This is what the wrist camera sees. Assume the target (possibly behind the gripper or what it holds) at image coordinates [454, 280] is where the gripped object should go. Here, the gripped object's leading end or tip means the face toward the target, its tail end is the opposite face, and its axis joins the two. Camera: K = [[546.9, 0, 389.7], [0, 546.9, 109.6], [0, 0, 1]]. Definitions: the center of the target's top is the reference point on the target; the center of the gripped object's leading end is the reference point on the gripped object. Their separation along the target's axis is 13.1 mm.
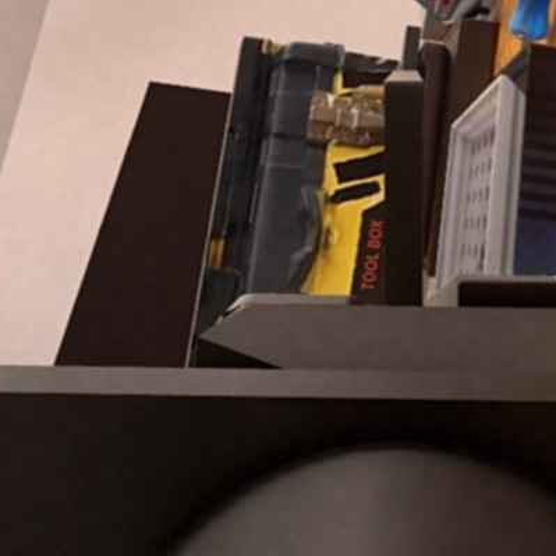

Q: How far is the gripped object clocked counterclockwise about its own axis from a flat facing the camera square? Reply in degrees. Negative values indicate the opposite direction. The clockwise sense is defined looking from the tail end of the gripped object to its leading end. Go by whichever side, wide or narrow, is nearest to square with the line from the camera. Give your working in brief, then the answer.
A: Across its leading end, its midline runs from [418, 462] to [419, 74]
Square to the camera, that would run from [420, 509] to [418, 85]
So it's rolled about 23° clockwise
Final answer: -23

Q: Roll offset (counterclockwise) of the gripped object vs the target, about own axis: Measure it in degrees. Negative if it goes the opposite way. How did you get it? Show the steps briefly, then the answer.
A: Across its leading end, its midline runs from [418, 462] to [419, 74]
Matched to the target, that would run from [419, 503] to [418, 82]
So it's rolled about 19° clockwise
Final answer: -19

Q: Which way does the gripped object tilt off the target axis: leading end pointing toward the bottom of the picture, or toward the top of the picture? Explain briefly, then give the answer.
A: Leading end at [419, 275]
10 mm back along its center line: [390, 275]
If it were straight, that would be at [390, 271]
The difference has a component of 3.4 px toward the bottom of the picture
At about 3.04 px/mm, that's 3.4 / 3.04 = 1.1 mm
Its tail end leans asin(1.1 / 10) = 6° that way, so its leading end points toward the top of the picture
Final answer: Up

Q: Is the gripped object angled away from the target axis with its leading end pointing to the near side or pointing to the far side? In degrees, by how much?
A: Near side, 7°
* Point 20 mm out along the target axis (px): [398, 272]
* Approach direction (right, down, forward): [0.99, 0.14, 0.05]
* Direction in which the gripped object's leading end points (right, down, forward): [1.00, 0.00, -0.03]
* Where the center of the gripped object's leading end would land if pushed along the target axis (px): [456, 280]
